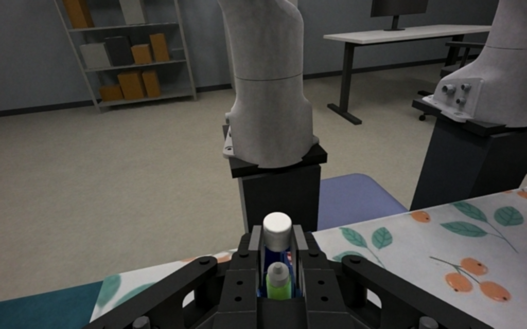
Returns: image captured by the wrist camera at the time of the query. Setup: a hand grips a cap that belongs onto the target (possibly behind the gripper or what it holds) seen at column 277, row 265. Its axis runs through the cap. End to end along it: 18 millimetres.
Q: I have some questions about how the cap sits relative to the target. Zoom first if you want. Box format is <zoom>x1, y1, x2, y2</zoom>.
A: <zoom>220, 190, 320, 290</zoom>
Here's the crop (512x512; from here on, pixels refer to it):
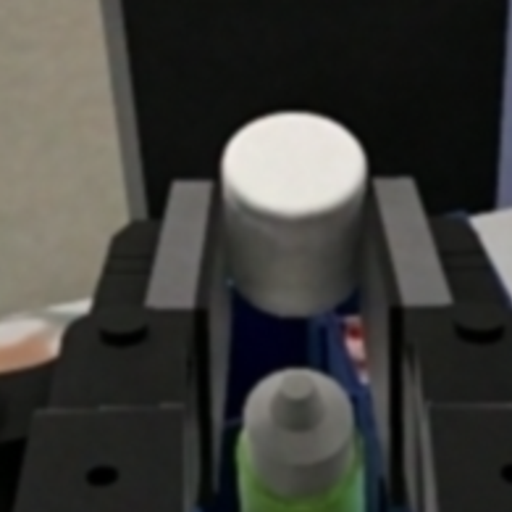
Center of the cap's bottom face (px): [294, 262]
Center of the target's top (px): [297, 384]
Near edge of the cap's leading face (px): [297, 318]
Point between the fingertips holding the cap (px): [294, 275]
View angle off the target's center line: 38 degrees
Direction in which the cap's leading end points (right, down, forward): [0.04, 0.85, 0.52]
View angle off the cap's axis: 42 degrees
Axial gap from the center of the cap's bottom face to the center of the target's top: 0.0195 m
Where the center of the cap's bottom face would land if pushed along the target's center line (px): [299, 362]

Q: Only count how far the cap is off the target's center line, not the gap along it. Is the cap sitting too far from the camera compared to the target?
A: Yes

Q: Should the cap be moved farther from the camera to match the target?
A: No

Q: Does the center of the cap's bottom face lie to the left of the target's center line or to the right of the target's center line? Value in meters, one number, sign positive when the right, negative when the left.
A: 0.0005
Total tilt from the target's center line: 2 degrees
